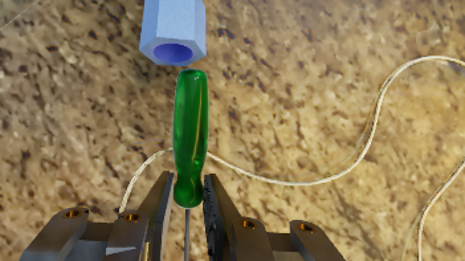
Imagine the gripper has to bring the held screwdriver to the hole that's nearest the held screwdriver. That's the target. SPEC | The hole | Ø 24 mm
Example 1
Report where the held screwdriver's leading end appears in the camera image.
[192, 68]
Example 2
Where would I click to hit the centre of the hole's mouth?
[173, 53]
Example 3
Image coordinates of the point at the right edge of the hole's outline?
[193, 54]
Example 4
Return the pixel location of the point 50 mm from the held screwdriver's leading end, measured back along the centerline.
[190, 146]
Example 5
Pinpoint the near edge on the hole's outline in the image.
[172, 43]
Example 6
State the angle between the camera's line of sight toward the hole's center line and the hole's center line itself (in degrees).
62.1°
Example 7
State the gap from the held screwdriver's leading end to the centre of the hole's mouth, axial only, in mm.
7 mm
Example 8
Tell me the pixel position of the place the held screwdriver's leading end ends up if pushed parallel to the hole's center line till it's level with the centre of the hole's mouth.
[192, 58]
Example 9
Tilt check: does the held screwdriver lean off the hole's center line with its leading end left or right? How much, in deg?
Left, 0.3°
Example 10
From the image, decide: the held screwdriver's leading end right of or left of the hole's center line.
Right
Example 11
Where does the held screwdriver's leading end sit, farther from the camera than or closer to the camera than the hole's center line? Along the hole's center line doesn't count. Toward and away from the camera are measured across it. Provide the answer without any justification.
Farther
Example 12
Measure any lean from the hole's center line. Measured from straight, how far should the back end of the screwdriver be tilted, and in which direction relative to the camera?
27.4°, toward the camera
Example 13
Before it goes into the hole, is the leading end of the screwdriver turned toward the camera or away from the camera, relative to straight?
toward
